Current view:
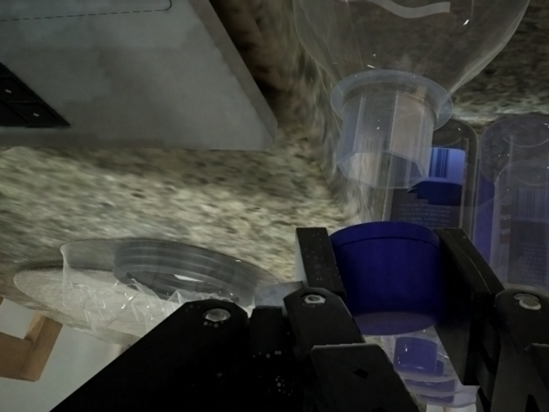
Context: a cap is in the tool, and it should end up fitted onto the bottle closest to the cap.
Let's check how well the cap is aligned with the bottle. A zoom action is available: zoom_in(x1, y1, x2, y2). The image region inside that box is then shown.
zoom_in(210, 100, 510, 400)
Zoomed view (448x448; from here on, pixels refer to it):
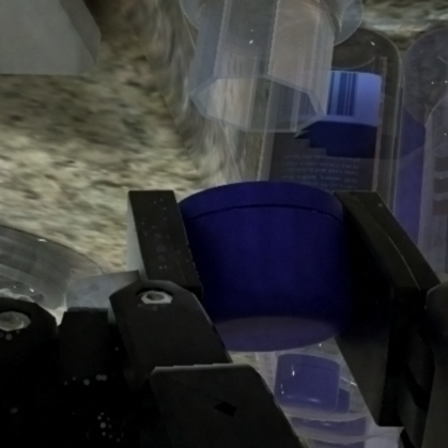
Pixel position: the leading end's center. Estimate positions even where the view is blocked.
(253, 214)
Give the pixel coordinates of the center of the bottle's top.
(256, 105)
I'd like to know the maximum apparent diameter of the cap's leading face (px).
176 px
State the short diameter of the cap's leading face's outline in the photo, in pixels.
63 px
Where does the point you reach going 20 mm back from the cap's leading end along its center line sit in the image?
(262, 331)
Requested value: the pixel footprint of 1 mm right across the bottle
5.8
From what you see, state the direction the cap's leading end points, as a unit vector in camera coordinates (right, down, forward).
[-0.01, -0.91, 0.42]
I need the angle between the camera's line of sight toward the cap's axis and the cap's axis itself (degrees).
69°
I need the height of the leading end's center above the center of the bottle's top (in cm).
1.91 cm
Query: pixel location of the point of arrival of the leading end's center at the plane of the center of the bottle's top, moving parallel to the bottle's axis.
(267, 113)
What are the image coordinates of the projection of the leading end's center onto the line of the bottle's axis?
(242, 207)
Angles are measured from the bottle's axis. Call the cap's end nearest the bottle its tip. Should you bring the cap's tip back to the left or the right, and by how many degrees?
The right, 11°
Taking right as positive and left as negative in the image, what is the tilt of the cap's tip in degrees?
-11°
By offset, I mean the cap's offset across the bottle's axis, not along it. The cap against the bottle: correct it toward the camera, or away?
toward the camera
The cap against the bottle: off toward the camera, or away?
away
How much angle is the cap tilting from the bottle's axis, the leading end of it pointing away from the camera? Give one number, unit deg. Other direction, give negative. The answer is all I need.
2
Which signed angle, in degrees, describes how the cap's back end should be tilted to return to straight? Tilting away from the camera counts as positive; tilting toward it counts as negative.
+2°
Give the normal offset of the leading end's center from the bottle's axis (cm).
0.34 cm
